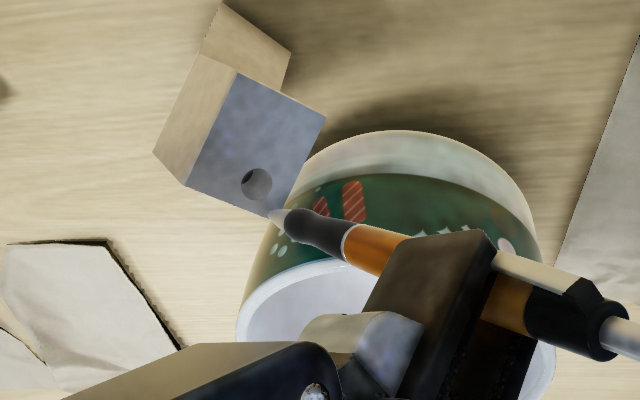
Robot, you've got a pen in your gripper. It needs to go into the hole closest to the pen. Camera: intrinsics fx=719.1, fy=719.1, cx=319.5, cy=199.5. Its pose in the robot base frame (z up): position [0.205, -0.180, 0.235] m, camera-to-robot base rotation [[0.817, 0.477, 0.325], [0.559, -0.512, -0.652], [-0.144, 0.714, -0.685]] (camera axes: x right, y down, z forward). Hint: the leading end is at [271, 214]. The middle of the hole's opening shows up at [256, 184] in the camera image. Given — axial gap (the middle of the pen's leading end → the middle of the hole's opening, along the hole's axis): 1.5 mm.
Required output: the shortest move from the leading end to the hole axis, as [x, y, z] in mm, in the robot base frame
[-9.0, 5.8, -2.6]
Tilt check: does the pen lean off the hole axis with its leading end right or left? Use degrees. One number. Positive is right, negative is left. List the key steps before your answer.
Leading end at [271, 214]
50 mm back along its center line: [354, 243]
If it were straight, that would be at [340, 274]
The difference has a component of 15.1 px right
At about 3.5 px/mm, that's 15.1 / 3.5 = 4.3 mm
Its rear end leans asin(4.3 / 50) = 5° that way, so its leading end points left
=> -5
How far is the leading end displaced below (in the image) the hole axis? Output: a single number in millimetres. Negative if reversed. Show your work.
Leading end at [271, 214], hole at [256, 184]
Gap along the axis ≈ 1.5 mm
Pushed straight in, it lands at [269, 213]
Its miss has a component of 30.6 px down in the image
Scale that way ≈ 2.98 px/mm
Offset = 30.6 / 2.98 = 10.3 mm
=> 10.3
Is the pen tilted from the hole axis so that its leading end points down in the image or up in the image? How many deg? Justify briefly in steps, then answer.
Leading end at [271, 214]
50 mm back along its center line: [354, 243]
If it were straight, that would be at [340, 274]
The difference has a component of 27.1 px up in the image
At about 3.55 px/mm, that's 27.1 / 3.55 = 7.6 mm
Its rear end leans asin(7.6 / 50) = 9° that way, so its leading end points down in the image
=> Down, 9°
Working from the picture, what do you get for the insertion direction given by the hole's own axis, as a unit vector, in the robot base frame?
[-0.20, -0.64, -0.74]
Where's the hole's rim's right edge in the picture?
[272, 182]
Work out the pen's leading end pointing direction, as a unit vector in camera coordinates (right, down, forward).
[-0.49, -0.13, 0.86]
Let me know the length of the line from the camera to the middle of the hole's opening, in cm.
22.7 cm
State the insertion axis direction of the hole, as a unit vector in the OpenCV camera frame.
[-0.42, -0.29, 0.86]
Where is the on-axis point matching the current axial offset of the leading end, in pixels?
[258, 185]
